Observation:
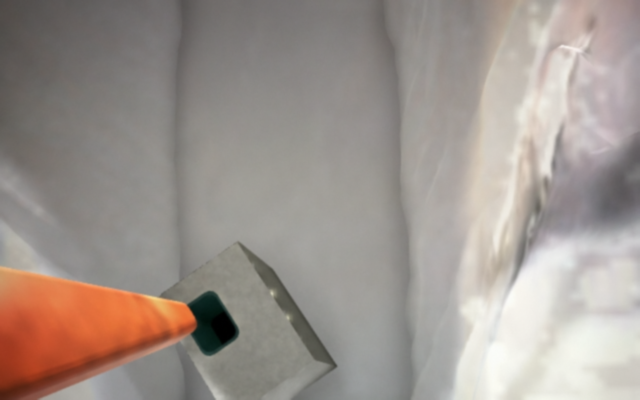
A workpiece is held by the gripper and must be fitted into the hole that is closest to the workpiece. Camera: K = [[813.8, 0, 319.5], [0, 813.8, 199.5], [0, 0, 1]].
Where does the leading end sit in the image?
(179, 322)

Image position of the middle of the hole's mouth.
(209, 323)

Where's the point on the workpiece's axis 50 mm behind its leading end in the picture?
(68, 330)

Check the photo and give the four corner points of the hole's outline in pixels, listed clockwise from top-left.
(180, 313), (212, 291), (239, 333), (206, 355)

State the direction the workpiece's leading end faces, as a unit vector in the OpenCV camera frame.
[0.12, 0.13, 0.98]

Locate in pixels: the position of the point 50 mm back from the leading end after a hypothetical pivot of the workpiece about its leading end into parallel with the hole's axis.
(71, 292)

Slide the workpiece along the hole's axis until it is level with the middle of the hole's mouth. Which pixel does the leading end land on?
(219, 333)

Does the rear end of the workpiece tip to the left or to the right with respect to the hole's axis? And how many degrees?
left, 0.2 degrees

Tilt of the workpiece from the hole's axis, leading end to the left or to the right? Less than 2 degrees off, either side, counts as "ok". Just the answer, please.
ok

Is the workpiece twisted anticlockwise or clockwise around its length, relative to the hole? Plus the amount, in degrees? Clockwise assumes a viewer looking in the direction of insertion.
clockwise, 1.5 degrees

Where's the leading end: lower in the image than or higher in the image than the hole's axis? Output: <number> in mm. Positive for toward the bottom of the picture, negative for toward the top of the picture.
2

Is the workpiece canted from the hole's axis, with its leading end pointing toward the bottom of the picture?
no

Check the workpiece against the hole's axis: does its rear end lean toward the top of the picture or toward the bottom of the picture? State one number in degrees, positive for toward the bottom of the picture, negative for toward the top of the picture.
5.6
